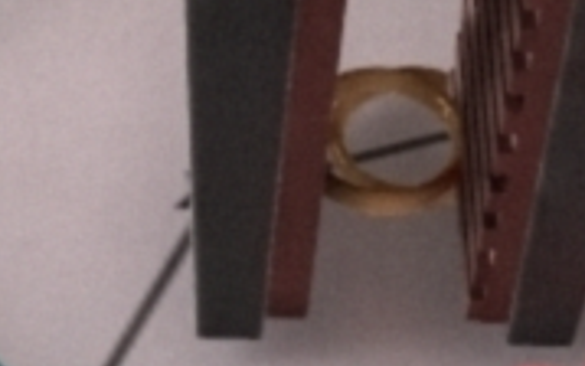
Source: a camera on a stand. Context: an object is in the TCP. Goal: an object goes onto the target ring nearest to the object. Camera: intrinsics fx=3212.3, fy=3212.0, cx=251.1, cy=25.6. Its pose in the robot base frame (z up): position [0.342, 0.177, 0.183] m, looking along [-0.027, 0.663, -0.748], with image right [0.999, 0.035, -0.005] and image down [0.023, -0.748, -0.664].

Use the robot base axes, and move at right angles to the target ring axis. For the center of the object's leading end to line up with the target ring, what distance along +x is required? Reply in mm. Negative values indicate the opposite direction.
1.8
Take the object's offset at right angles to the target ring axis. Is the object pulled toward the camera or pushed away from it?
pulled
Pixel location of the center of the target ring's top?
[409, 123]
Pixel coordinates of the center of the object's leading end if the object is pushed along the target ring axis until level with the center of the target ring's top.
[384, 163]
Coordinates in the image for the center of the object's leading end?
[384, 149]
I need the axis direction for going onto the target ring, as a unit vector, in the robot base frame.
[0.00, 0.00, -1.00]
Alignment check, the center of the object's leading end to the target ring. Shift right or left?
Right
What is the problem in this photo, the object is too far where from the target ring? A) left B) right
A
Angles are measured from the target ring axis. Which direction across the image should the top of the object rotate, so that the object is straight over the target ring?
Left
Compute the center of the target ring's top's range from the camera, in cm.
23.4 cm
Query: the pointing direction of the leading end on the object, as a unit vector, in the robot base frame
[-0.07, 0.01, -1.00]
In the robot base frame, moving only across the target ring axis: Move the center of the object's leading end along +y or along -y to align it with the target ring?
+y
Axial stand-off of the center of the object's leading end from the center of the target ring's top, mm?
1.6 mm
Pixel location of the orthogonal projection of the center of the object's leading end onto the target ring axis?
[410, 109]
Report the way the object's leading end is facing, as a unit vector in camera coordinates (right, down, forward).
[-0.06, 0.66, 0.75]
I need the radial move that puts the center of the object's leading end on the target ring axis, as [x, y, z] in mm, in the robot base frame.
[1.8, 3.7, 0.0]
